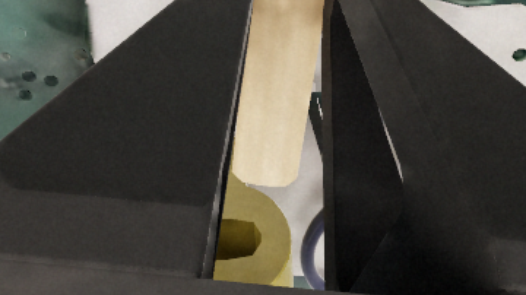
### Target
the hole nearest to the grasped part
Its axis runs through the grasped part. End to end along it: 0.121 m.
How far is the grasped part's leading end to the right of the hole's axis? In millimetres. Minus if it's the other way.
+11.9

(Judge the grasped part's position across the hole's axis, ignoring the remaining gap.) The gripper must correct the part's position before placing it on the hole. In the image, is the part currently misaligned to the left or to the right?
To the right

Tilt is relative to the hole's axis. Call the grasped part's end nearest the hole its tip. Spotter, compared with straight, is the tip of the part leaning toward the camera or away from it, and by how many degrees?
Toward the camera, 8.7°

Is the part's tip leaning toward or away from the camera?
It's leaning toward the camera.

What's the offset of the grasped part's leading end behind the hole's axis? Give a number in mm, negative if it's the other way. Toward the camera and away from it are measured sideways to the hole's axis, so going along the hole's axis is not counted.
-3.4

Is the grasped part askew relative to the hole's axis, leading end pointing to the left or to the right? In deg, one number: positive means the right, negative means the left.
-10.4

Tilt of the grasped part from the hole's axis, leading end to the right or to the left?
Left
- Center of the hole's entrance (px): (220, 238)
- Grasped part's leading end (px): (263, 178)
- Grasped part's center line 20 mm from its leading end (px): (273, 103)
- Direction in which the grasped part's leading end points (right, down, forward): [-0.10, 0.92, 0.38]
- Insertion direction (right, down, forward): [0.07, 0.85, 0.53]
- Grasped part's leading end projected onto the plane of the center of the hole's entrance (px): (268, 244)
